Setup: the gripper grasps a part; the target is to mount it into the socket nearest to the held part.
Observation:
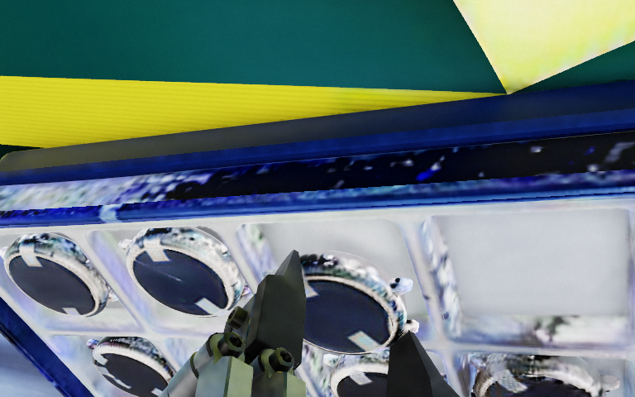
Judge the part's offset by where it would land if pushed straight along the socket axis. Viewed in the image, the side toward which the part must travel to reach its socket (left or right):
Left

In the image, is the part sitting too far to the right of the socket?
Yes
